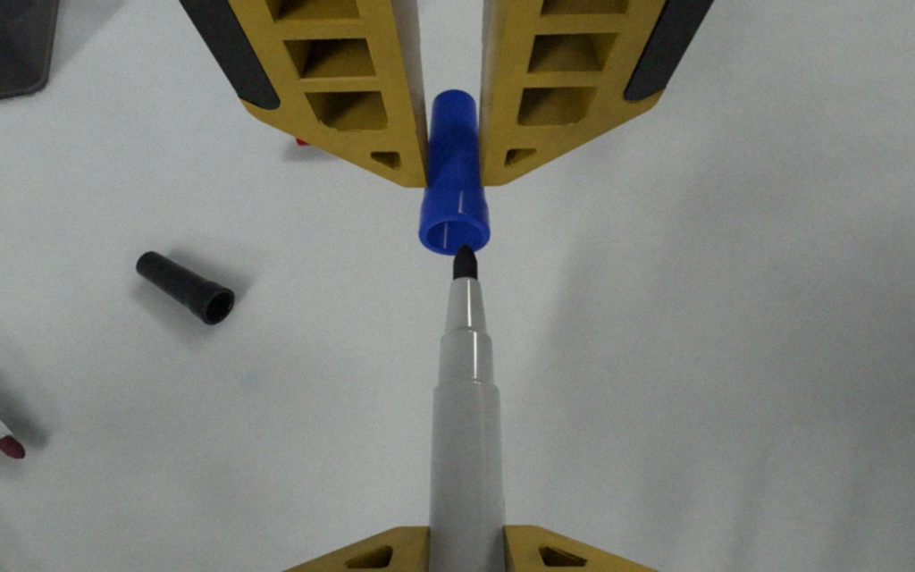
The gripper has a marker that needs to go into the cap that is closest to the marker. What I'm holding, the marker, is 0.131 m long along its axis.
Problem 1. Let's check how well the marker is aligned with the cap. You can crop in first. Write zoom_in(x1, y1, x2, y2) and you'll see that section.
zoom_in(340, 160, 570, 390)
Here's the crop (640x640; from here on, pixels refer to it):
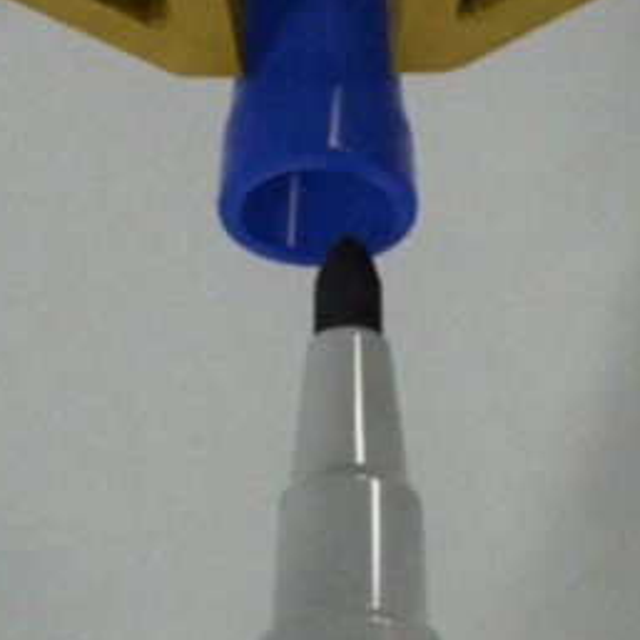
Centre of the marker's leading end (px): (347, 237)
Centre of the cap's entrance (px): (317, 215)
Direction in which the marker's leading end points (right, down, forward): [0.00, -0.87, 0.49]
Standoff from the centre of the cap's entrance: 2.0 mm
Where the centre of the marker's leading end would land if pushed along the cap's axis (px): (347, 212)
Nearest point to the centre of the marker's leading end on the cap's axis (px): (317, 239)
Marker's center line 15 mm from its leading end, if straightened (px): (350, 433)
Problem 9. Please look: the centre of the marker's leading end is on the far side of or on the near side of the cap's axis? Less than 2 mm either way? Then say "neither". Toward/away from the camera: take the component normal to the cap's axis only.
neither
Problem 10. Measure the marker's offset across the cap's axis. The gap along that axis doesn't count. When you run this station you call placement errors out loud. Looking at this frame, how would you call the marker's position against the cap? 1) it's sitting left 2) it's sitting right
2
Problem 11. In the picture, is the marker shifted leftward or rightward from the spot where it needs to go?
It's shifted rightward.
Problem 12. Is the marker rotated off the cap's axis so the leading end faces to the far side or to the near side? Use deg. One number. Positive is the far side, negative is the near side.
0
